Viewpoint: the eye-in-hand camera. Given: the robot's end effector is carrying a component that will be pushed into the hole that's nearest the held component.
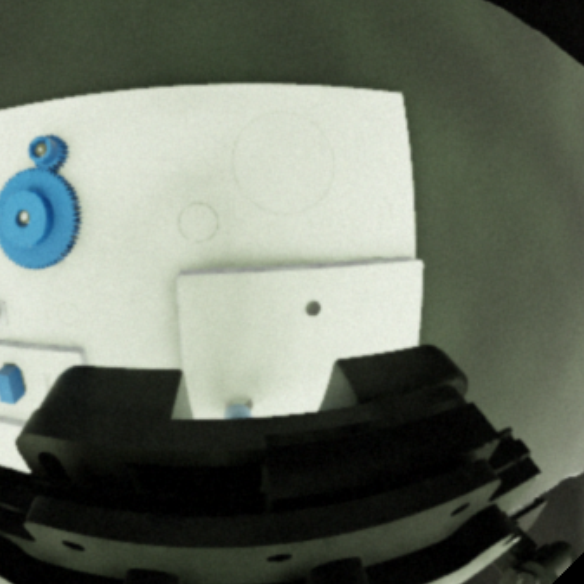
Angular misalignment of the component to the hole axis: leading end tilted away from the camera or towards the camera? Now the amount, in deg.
Unclear from this view: somewhere between 8° towards and 22° away. A closer look or another angle would help.

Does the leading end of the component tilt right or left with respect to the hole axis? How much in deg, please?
Hard to tell from this view: somewhere between 14° left and 16° right. A closer look or another angle would help.

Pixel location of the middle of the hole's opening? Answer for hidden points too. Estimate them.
(239, 405)

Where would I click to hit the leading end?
(237, 416)

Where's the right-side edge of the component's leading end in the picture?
(252, 414)

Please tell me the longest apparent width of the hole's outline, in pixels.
28

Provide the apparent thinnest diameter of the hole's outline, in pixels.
23

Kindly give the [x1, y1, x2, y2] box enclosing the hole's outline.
[225, 394, 253, 417]

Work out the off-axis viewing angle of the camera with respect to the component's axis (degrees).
17

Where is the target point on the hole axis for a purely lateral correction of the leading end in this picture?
(241, 418)

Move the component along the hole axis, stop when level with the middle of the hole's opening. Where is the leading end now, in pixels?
(236, 403)
